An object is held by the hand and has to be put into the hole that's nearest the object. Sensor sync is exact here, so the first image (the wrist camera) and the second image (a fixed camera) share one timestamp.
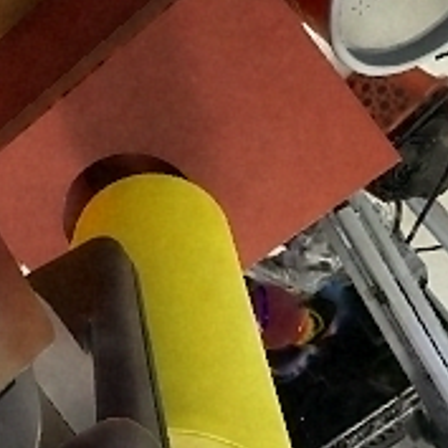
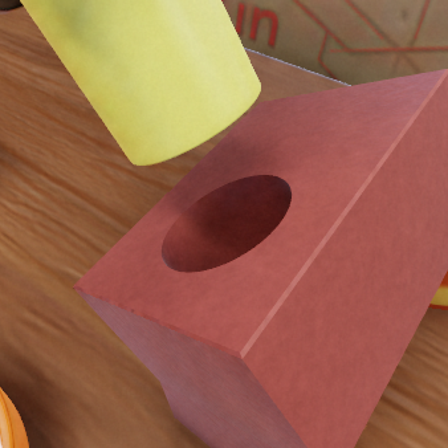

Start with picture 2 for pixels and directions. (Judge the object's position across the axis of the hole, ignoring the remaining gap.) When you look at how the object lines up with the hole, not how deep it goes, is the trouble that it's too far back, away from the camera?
Yes
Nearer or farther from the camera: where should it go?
nearer
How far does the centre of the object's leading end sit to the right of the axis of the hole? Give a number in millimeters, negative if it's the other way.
5.0
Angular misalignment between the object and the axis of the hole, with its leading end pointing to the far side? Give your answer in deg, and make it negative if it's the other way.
-1.1
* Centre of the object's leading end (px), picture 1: [152, 246]
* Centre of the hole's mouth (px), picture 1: [131, 218]
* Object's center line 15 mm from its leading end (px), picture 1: [152, 290]
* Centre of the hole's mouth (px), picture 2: [223, 219]
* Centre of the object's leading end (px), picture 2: [194, 121]
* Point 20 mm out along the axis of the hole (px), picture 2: [175, 141]
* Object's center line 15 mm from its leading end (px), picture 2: [153, 50]
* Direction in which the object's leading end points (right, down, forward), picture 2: [0.47, 0.74, 0.49]
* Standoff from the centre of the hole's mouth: 20.3 mm
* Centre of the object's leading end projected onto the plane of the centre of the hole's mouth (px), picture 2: [239, 200]
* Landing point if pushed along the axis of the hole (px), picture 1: [152, 200]
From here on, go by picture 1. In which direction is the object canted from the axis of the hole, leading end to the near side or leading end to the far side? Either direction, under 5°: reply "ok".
ok
